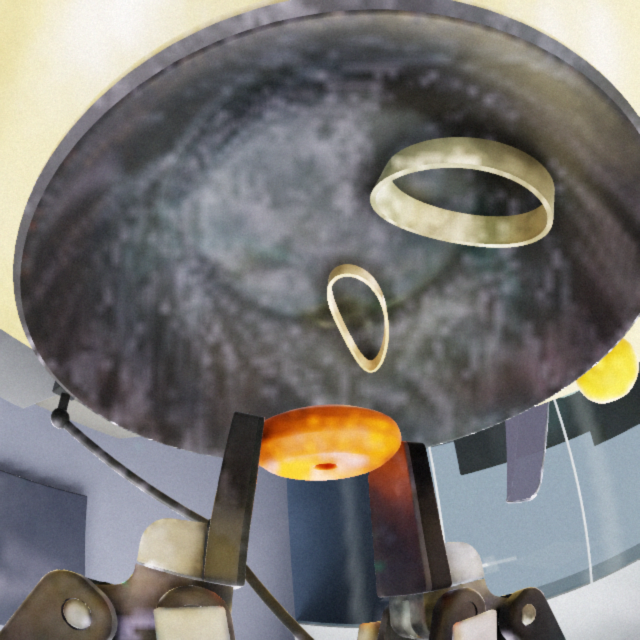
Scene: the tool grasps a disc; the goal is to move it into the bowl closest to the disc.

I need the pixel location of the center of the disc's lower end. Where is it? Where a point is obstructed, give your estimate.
[324, 426]
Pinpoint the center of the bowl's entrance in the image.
[369, 407]
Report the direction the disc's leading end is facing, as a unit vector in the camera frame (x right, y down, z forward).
[-0.05, -0.74, 0.67]
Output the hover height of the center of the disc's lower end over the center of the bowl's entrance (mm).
4 mm
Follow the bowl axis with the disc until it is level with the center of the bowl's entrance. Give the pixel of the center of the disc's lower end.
[323, 412]
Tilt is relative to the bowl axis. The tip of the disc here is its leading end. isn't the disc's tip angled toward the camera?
no
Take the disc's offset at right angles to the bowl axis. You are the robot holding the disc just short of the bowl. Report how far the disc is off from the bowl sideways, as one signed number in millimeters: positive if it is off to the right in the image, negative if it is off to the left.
-12 mm
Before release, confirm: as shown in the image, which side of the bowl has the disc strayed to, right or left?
Left
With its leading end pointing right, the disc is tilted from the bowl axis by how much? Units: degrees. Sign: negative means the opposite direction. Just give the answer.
0
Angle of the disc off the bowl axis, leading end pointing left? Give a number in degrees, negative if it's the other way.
0
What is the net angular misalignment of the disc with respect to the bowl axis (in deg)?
7°
